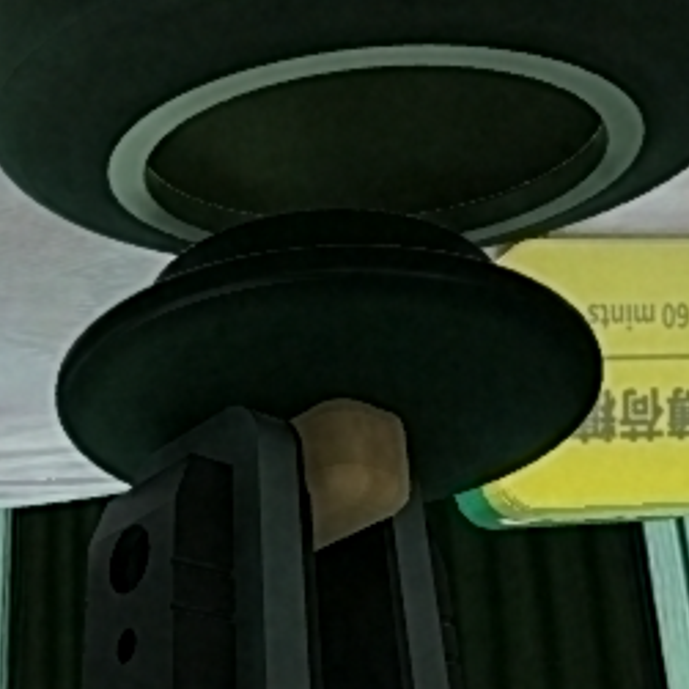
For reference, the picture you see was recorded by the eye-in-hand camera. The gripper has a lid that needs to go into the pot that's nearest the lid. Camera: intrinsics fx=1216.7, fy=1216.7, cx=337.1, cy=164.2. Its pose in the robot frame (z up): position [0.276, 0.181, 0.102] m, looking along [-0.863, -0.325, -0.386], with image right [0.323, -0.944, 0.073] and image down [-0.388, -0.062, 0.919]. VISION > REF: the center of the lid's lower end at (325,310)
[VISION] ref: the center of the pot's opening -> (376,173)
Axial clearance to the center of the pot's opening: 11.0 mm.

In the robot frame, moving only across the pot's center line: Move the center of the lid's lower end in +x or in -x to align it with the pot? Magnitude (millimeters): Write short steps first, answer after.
Move right ≈ 7.0 mm, along [0.36, -0.93, 0.00]
Move away from the camera ≈ -14.1 mm, along [-0.93, -0.36, 0.00]
x: 7.0 × 0.36 + -14.1 × -0.93 = 15.6 mm
Answer: +x, 15.6 mm
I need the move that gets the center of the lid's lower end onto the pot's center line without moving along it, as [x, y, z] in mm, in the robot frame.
[15.7, -1.5, 0.0]
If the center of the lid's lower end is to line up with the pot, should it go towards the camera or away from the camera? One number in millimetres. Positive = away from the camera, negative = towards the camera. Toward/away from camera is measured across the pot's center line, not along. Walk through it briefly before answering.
Leading end at (325,310), pot at (376,173)
Gap along the axis ≈ 11.0 mm
Pushed straight in, it lands at (319,222)
Its miss has a component of 44.0 px away from the camera
Scale that way ≈ 3.12 px/mm
Offset = 44.0 / 3.12 = 14.1 mm
Answer: -14.1
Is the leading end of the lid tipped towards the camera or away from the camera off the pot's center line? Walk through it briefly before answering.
If it were straight, the lid would be seen about 74° from end-on
It's seen about 60° from end-on
Its rear end leans 74 - 60 = 14° towards the camera, so its leading end points away from the camera
Answer: away
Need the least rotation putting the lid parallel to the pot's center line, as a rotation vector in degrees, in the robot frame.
[5, -14, 0]
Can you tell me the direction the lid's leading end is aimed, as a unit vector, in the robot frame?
[-0.23, -0.09, -0.97]
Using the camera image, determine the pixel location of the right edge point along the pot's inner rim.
(607,154)
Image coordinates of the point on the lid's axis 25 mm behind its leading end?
(338,516)
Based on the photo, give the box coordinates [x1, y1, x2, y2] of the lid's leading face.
[145, 207, 504, 392]
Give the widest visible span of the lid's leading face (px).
359 px
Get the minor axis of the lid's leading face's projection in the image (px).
185 px
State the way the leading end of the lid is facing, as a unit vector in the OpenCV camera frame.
[-0.06, -0.79, 0.61]
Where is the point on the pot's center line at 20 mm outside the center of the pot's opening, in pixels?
(392,351)
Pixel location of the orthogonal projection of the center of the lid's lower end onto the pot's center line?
(385,268)
